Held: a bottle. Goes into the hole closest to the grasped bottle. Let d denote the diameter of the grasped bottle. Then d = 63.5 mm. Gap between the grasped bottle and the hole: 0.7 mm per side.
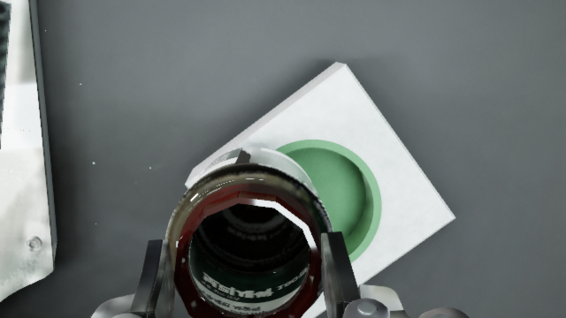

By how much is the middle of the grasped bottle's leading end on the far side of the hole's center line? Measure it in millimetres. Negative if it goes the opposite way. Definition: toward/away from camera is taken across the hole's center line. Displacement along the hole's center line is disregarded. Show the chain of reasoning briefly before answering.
Leading end at (254, 207), hole at (311, 209)
Gap along the axis ≈ 5.5 mm
Pushed straight in, it lands at (254, 204)
Its miss has a component of 12.6 px nearer to the camera
Scale that way ≈ 1.86 px/mm
Offset = 12.6 / 1.86 = 6.8 mm
So: -6.8
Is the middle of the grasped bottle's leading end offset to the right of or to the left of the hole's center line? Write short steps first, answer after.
Leading end at (254, 207), hole at (311, 209)
Gap along the axis ≈ 5.5 mm
Pushed straight in, it lands at (254, 204)
Its miss has a component of 55.7 px to the left
Scale that way ≈ 1.93 px/mm
Offset = 55.7 / 1.93 = 28.9 mm
So: left
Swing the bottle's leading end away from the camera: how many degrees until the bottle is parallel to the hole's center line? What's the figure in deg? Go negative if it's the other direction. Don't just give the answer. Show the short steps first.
Leading end at (254, 207)
50 mm back along its center line: (252, 228)
If it were straight, that would be at (253, 237)
The difference has a component of 9.2 px nearer to the camera
At about 2.24 px/mm, that's 9.2 / 2.24 = 4.1 mm
Its tail end leans asin(4.1 / 50) = 5° that way, so its leading end points further from the camera
So: -5
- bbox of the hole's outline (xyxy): [249, 147, 373, 268]
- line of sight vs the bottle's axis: 10 degrees
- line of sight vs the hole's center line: 16 degrees
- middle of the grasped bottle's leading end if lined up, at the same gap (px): (312, 211)
